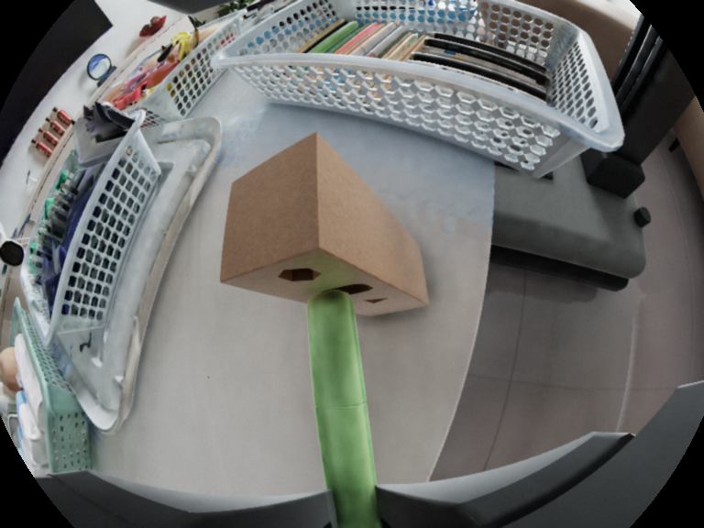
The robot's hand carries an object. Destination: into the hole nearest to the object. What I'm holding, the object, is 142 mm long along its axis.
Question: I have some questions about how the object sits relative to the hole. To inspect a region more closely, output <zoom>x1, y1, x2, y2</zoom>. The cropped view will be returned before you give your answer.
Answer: <zoom>230, 200, 460, 430</zoom>
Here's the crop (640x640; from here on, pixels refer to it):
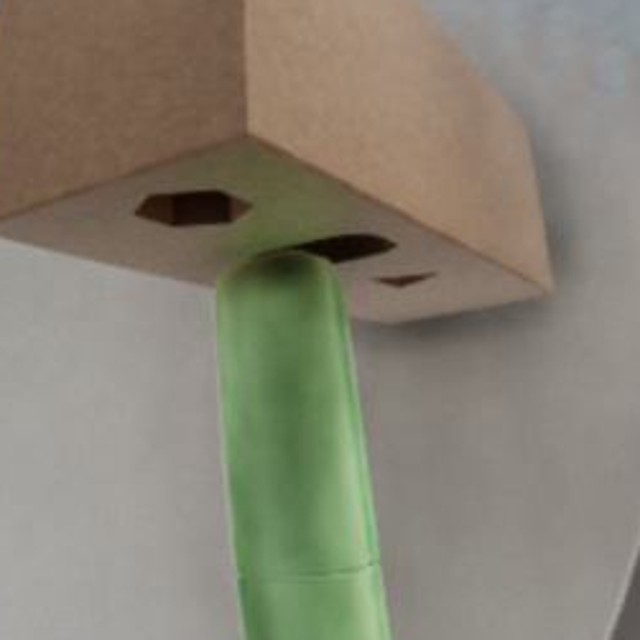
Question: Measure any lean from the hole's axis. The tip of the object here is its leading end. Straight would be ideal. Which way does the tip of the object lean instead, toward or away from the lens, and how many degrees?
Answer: Away from the lens, 3°
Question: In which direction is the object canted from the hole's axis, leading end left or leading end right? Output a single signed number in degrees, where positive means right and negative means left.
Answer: -2
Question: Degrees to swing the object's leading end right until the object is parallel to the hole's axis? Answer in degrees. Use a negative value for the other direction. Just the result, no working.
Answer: 2
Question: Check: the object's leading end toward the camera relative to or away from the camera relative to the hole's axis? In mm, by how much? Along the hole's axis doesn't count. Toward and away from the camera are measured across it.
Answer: Toward, 0.2 mm
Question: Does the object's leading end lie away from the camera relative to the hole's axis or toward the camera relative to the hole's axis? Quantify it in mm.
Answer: Toward, 0.2 mm
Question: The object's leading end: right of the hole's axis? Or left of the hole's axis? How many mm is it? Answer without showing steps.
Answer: Left, 6.1 mm
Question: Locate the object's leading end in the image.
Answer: (273, 261)
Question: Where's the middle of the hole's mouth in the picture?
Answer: (322, 253)
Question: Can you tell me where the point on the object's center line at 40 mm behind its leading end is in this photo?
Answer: (308, 589)
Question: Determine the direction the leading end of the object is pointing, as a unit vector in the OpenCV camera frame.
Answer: [-0.11, -0.92, 0.38]
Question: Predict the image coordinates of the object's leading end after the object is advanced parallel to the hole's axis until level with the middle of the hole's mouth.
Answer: (273, 256)
